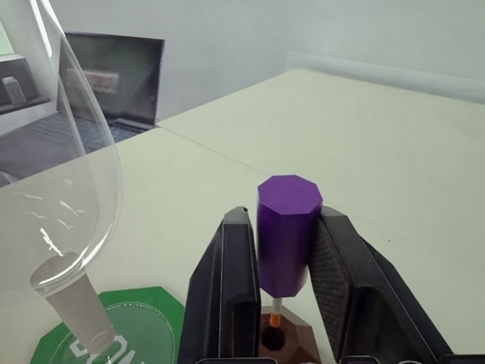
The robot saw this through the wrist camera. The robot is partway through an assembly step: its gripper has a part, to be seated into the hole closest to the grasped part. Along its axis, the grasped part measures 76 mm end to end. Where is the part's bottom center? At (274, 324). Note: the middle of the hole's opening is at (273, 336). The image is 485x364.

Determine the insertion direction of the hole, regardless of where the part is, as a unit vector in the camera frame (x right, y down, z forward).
[0.01, 0.81, 0.59]
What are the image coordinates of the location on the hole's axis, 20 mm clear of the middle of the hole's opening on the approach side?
(276, 312)
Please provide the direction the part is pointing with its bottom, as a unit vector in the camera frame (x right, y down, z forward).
[0.01, 0.80, 0.60]
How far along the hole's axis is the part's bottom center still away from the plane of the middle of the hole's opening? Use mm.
7.1 mm
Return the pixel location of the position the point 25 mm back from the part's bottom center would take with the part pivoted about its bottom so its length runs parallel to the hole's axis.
(278, 291)
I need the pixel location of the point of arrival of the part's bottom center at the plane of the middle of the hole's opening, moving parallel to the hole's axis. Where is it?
(273, 332)
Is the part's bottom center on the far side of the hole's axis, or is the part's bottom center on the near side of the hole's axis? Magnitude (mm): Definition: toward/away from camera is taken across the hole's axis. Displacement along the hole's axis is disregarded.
1.9 mm to the far side
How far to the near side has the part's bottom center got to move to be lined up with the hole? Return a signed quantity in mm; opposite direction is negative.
1.9
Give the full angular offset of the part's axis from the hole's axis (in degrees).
1
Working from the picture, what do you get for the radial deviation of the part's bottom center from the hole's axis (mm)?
1.9
